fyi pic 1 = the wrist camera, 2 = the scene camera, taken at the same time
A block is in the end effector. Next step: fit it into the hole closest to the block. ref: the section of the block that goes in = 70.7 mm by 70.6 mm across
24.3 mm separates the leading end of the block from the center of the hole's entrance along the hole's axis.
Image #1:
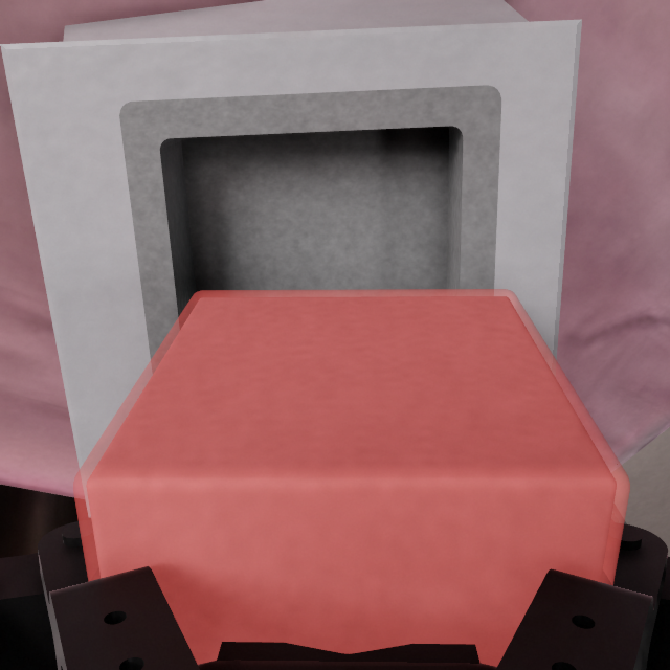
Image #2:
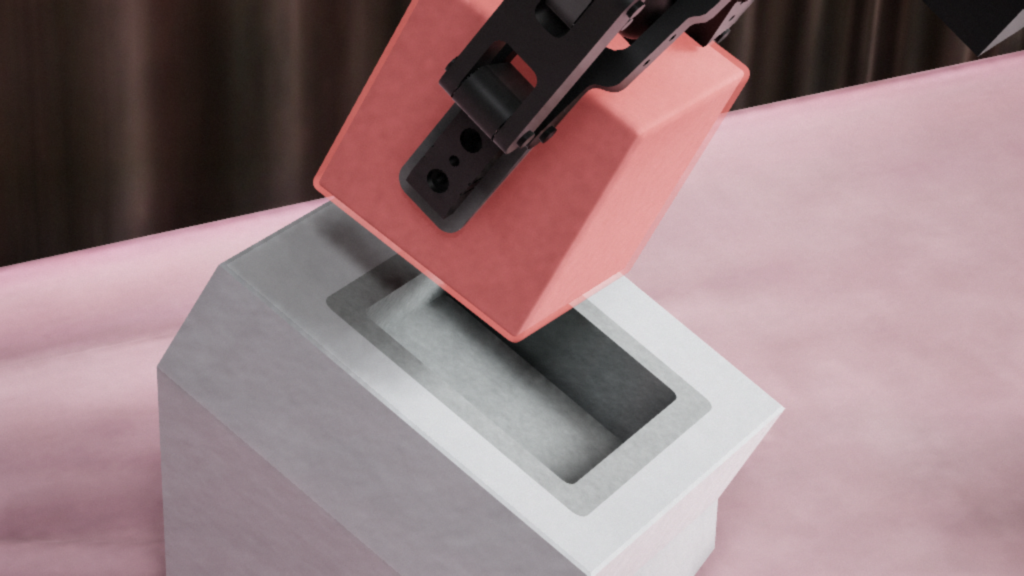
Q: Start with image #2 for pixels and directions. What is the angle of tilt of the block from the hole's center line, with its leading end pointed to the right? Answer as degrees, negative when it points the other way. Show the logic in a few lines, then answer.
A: Leading end at (473, 230)
10 mm back along its center line: (489, 202)
If it were straight, that would be at (490, 203)
The difference has a component of 1.8 px to the left
At about 3.76 px/mm, that's 1.8 / 3.76 = 0.5 mm
Its back end leans asin(0.5 / 10) = 3° that way, so its leading end points to the right
=> 3
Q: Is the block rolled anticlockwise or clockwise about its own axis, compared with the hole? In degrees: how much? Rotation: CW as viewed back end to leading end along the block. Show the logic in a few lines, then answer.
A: Across its leading end, its midline runs from (373, 152) to (574, 309)
Matched to the hole, that would run from (371, 153) to (576, 308)
So it's rolled about 2° clockwise
=> Clockwise, 2 degrees
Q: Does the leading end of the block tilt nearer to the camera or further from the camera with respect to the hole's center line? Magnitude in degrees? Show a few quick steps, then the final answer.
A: If it were straight, the block would be seen about 60° from end-on
It's seen about 62° from end-on
Its back end leans 62 - 60 = 2° further from the camera, so its leading end points nearer to the camera
=> Nearer, 2 degrees
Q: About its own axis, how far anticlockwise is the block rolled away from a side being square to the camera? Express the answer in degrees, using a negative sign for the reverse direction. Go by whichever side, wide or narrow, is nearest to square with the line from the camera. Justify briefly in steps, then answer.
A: Across its leading end, its midline runs from (373, 152) to (574, 309)
Square to the camera, that would run from (359, 164) to (586, 296)
So it's rolled about 16° clockwise
=> -16
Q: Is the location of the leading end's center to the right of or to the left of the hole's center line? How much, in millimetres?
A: Left, 30.4 mm
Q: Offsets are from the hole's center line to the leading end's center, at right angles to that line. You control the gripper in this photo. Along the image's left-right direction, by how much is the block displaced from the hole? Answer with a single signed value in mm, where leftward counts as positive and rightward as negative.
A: +30.4 mm
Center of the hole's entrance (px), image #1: (316, 280)
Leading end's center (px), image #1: (352, 428)
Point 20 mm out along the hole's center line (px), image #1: (312, 304)
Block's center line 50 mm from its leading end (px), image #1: (351, 581)
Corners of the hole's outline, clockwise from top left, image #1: (156, 137), (463, 125), (457, 406), (189, 413)
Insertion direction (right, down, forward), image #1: [0.01, -0.34, 0.94]
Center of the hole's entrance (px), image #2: (525, 355)
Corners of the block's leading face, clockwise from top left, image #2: (307, 184), (434, 122), (631, 274), (514, 347)
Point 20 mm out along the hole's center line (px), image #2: (561, 302)
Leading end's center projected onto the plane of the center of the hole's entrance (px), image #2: (430, 295)
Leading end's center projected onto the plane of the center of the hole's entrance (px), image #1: (351, 385)
